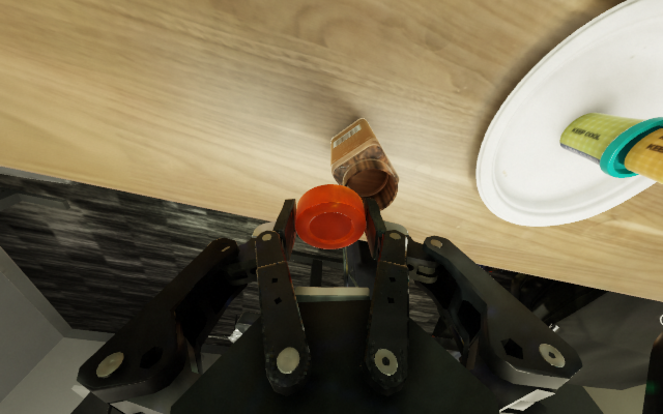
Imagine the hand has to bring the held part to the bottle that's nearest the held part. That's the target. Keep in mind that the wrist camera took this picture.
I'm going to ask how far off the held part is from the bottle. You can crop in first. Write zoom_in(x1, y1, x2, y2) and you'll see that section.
zoom_in(230, 100, 420, 290)
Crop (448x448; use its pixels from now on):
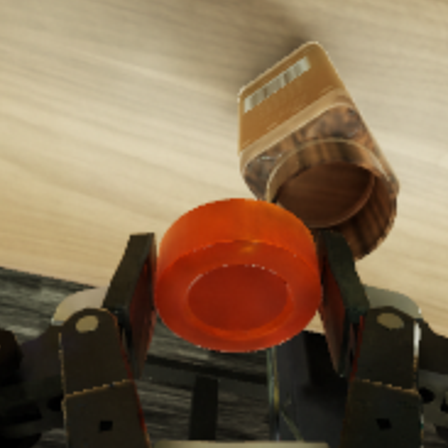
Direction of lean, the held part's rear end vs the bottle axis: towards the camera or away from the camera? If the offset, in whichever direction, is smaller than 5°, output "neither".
Away
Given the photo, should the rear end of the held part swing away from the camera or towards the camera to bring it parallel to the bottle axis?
Towards
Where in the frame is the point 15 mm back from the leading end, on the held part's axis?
[238, 300]
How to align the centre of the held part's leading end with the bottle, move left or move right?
Right
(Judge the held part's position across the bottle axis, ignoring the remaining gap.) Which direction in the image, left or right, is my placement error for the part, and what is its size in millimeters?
Left, 29 mm
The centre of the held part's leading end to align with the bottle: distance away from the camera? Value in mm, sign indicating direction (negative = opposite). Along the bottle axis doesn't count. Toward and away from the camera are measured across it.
-4
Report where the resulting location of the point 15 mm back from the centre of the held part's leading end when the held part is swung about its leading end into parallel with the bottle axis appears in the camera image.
[236, 294]
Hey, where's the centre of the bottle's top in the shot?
[332, 216]
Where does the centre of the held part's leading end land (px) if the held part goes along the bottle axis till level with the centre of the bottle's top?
[237, 240]
